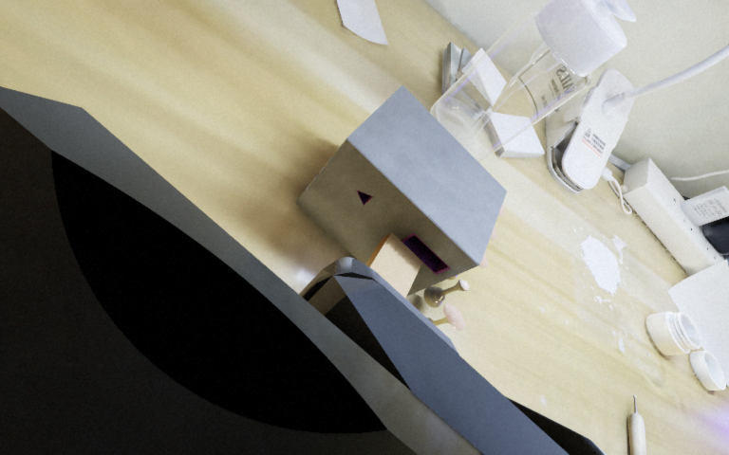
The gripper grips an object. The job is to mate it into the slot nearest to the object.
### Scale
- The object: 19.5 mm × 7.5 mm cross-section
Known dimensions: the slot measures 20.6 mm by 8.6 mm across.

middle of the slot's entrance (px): (425, 254)
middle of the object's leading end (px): (402, 250)
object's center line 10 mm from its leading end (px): (393, 265)
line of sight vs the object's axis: 46.4 deg
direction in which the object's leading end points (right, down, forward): [0.42, -0.59, 0.69]
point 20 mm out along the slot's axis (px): (407, 287)
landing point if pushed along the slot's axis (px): (404, 246)
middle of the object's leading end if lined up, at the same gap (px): (423, 258)
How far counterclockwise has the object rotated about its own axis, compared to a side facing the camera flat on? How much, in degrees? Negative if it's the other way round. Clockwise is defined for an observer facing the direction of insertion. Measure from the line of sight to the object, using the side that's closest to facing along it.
-20.5
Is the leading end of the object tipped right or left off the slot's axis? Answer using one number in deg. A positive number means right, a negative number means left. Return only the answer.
-1.1
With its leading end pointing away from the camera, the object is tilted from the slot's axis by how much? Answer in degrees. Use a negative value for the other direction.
3.8
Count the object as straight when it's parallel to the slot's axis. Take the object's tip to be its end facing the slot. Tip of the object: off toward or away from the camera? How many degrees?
Away, 3.8°
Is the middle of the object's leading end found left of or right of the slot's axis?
left
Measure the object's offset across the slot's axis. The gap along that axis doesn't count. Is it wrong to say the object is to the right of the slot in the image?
Yes
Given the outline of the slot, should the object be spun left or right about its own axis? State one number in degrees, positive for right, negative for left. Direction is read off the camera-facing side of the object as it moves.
-0.4
